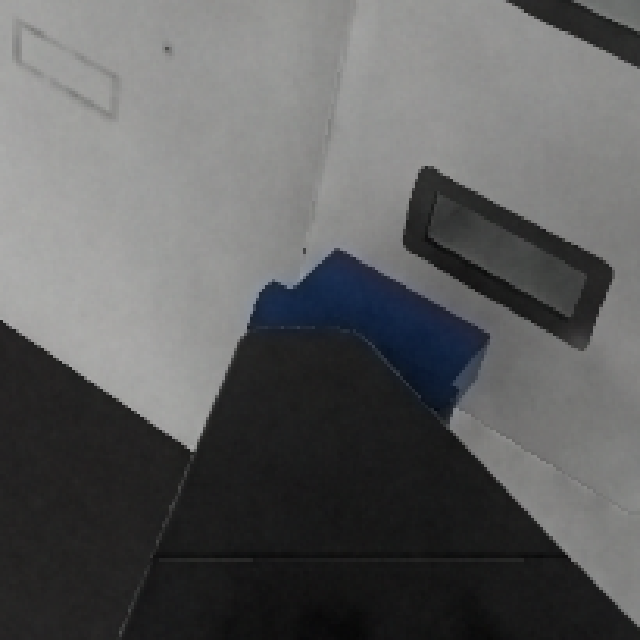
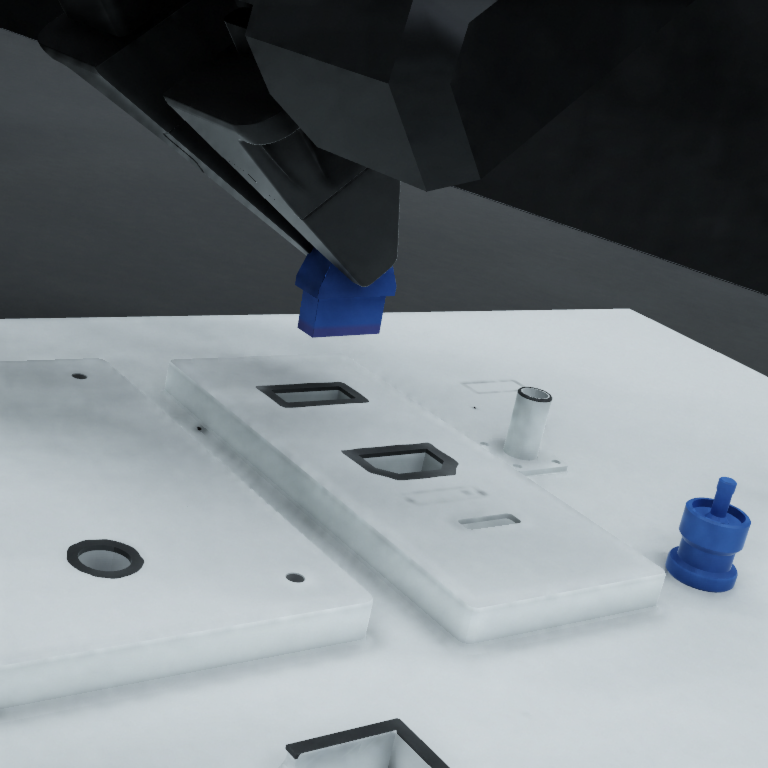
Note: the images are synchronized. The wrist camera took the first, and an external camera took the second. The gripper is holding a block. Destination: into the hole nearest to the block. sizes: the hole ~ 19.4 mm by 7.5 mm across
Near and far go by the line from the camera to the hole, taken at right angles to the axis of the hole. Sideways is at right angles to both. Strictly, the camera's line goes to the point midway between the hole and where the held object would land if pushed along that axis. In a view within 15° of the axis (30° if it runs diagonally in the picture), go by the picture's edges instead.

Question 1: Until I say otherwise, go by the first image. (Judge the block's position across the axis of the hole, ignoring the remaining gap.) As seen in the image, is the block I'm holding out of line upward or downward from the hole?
upward

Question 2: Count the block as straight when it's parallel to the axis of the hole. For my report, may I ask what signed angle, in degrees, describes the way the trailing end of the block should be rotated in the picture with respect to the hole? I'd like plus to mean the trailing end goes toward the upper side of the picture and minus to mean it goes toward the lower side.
+1.9°

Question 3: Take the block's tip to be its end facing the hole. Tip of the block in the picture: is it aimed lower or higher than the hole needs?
higher

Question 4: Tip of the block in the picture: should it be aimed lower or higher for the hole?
lower
